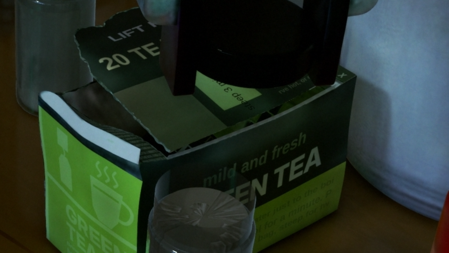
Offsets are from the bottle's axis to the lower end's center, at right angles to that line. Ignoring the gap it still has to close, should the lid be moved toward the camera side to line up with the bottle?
No

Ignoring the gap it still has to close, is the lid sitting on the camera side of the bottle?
Yes

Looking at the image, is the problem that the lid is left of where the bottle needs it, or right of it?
It's right of it.

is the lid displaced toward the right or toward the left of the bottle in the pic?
toward the right

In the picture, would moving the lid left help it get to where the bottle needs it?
Yes
